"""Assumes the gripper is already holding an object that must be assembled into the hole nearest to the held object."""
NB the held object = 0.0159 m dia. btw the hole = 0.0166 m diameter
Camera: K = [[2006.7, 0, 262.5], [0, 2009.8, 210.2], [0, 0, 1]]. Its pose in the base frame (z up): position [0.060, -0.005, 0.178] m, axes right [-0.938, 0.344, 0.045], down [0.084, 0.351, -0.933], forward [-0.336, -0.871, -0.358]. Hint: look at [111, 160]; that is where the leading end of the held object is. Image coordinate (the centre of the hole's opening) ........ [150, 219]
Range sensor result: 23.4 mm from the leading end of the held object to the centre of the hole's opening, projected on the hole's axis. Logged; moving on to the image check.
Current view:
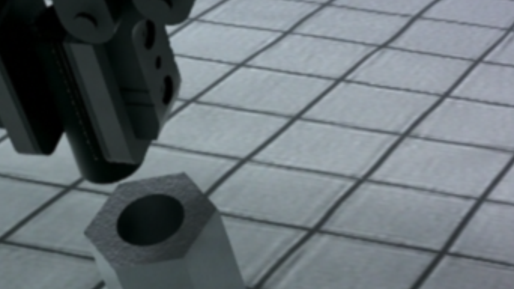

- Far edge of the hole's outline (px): [141, 197]
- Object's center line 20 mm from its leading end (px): [87, 95]
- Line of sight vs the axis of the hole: 46°
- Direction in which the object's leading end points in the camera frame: [0.21, 0.69, 0.69]
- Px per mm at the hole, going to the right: 4.3
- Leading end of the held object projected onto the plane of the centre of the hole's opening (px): [139, 229]
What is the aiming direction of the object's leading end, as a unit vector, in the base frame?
[-0.37, -0.28, -0.88]
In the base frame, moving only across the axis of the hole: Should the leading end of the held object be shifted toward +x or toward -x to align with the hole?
-x
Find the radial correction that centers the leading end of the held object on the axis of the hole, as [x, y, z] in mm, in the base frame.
[-3.1, -1.1, 1.7]
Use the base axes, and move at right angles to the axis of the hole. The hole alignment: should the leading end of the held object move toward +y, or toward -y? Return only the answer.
-y
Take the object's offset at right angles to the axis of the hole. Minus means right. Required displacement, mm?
-3.3 mm
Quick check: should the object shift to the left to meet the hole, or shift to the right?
It should shift to the right.
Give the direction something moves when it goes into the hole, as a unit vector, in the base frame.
[-0.39, -0.30, -0.87]
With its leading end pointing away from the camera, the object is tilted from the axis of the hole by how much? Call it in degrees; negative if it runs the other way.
-1
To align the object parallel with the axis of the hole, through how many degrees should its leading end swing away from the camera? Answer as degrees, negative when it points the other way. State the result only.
1
